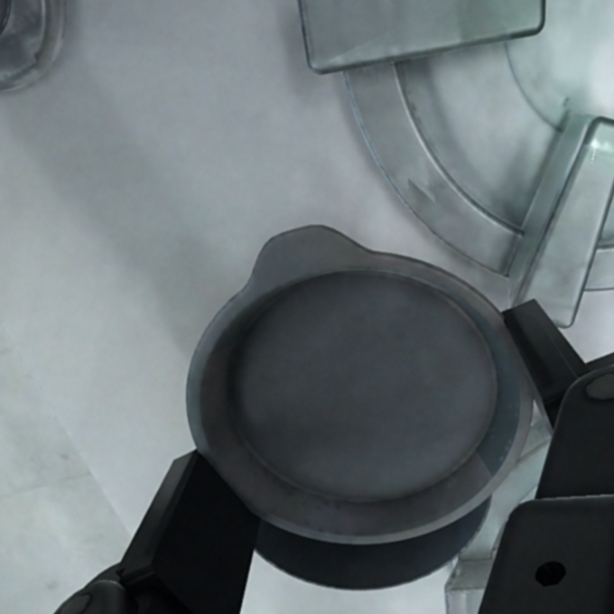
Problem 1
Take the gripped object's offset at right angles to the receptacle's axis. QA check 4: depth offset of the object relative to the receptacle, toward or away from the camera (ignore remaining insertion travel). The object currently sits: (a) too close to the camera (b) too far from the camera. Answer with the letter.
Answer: a
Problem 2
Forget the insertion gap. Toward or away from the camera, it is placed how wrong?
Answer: Too much toward the camera
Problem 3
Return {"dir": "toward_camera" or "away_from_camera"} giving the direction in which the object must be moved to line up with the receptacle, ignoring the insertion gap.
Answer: {"dir": "away_from_camera"}
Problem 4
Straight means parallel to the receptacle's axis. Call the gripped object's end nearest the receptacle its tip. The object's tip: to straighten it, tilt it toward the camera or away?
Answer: Away, by 2°.
